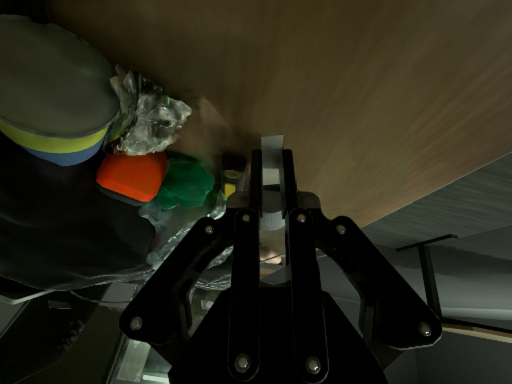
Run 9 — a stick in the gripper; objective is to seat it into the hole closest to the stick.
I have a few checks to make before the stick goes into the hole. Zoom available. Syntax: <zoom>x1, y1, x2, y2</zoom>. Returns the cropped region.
<zoom>210, 130, 310, 230</zoom>
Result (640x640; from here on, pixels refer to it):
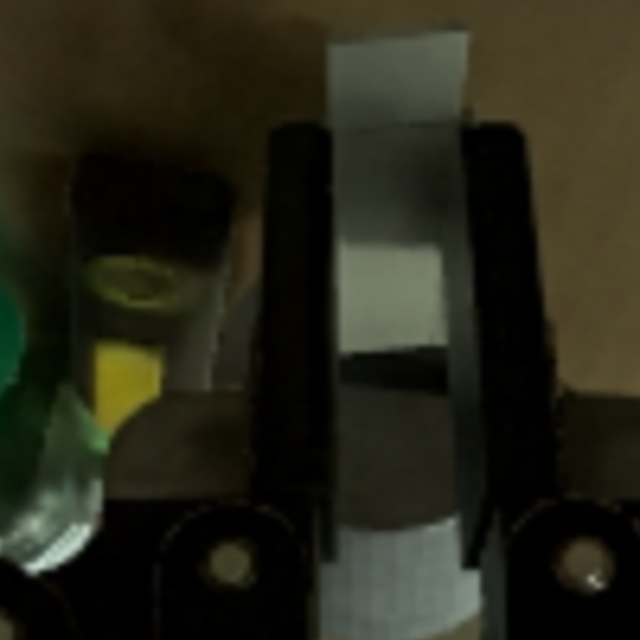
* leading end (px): [382, 344]
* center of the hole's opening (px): [383, 373]
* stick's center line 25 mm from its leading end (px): [388, 230]
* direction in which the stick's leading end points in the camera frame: [0.03, 0.44, 0.90]
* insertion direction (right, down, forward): [0.04, 0.46, 0.89]
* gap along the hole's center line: 3.7 mm
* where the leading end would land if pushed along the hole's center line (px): [381, 359]
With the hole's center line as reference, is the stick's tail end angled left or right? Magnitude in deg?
1 degree right
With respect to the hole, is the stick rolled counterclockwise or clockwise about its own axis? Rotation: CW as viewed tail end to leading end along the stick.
counterclockwise
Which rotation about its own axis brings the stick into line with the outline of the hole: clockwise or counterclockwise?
clockwise
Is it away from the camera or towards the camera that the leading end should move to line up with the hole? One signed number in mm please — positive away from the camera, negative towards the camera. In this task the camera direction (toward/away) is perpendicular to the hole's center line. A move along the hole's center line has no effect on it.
-1.9
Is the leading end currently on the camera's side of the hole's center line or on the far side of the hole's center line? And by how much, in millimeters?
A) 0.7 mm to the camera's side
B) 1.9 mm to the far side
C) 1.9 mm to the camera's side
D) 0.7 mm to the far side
B
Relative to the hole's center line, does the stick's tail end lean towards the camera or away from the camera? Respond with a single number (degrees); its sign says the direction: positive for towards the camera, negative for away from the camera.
2
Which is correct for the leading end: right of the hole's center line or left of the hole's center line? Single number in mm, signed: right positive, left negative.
-0.2
